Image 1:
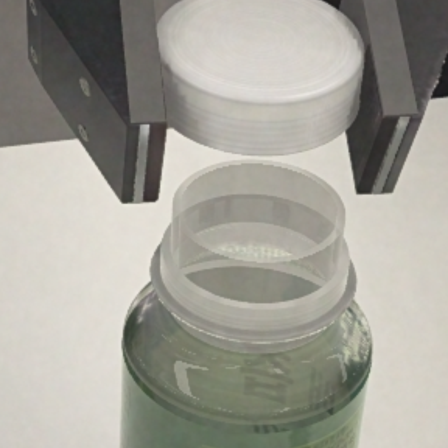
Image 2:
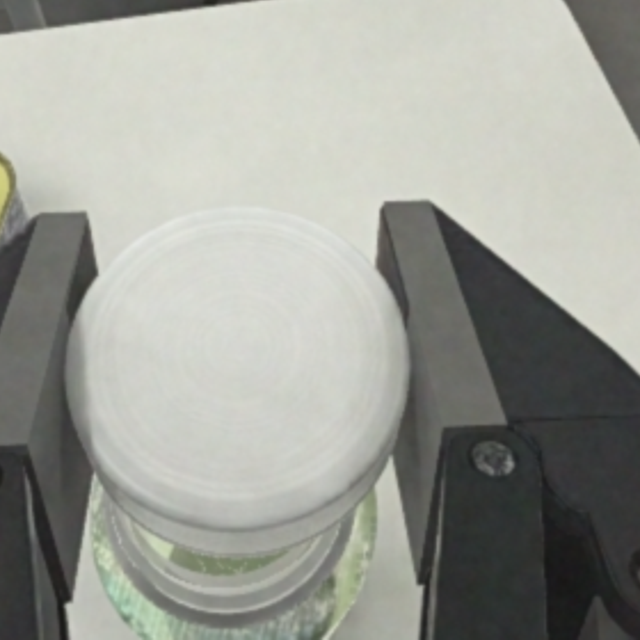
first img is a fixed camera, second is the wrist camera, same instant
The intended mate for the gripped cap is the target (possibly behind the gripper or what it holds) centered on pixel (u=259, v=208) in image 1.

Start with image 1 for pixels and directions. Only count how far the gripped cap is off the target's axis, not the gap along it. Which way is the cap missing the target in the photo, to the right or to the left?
It's missing it to the left.
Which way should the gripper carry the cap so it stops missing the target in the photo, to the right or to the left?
It should carry it to the right.
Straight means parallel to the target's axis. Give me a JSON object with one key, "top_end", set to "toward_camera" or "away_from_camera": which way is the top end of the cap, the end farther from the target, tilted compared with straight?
{"top_end": "toward_camera"}
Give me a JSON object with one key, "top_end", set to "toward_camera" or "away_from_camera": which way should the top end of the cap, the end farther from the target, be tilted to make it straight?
{"top_end": "away_from_camera"}
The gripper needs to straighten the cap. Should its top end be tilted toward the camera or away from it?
away
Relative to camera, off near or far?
Near
